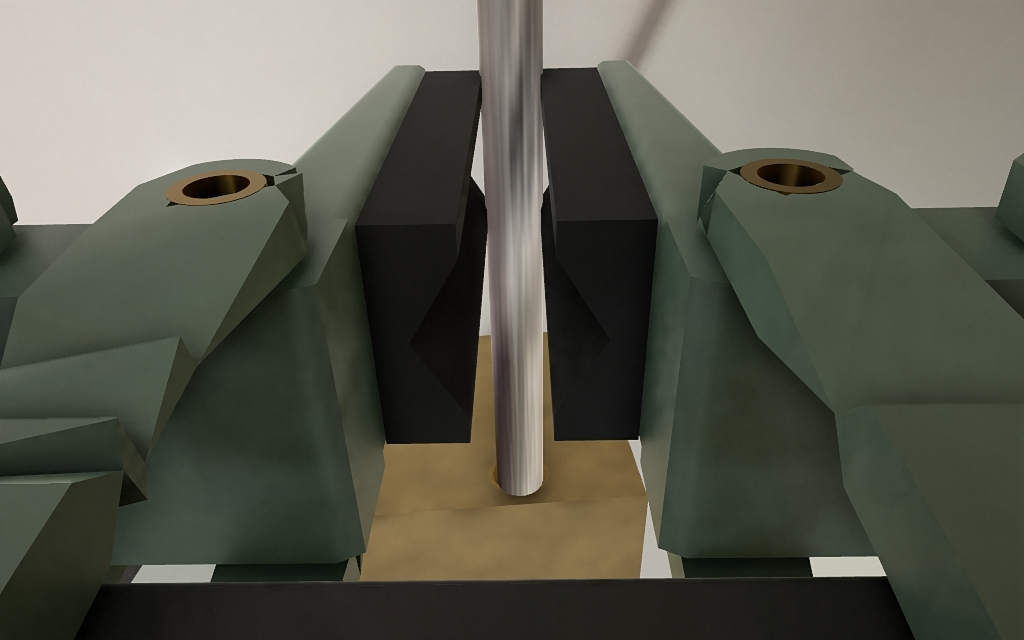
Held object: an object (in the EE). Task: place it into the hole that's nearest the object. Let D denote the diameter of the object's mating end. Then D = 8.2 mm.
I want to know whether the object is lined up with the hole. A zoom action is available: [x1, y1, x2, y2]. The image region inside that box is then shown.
[380, 330, 620, 570]
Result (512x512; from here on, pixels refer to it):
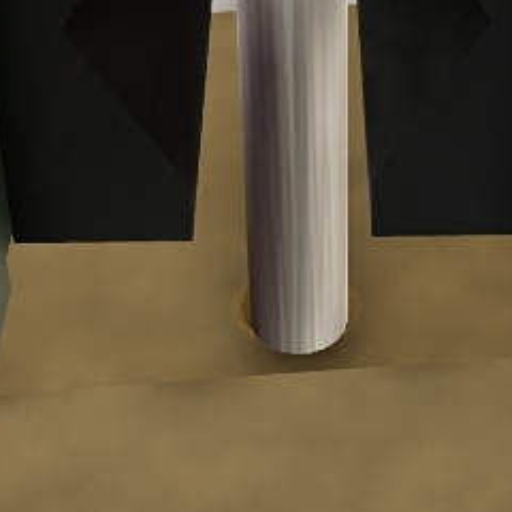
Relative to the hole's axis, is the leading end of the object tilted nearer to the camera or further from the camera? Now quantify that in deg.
1 deg further
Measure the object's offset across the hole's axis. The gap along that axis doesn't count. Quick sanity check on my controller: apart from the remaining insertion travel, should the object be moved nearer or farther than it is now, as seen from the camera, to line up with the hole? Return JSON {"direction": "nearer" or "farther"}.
{"direction": "farther"}
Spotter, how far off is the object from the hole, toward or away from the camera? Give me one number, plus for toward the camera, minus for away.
+3.2 mm
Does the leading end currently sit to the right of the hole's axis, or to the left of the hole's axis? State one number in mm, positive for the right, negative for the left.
0.2
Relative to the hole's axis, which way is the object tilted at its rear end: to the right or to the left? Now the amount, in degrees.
0 deg
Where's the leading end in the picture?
(298, 321)
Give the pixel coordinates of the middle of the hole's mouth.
(295, 305)
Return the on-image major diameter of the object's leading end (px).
98
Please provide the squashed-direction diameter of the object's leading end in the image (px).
69
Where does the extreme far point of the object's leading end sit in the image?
(298, 287)
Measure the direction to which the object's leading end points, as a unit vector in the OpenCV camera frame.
[0.02, 0.86, 0.51]
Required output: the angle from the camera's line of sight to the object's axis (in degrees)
47
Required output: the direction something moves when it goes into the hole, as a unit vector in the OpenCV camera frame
[0.01, 0.86, 0.51]
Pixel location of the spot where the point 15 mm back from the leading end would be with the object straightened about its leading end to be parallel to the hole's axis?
(297, 179)
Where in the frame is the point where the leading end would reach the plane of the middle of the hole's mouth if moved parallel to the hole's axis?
(298, 331)
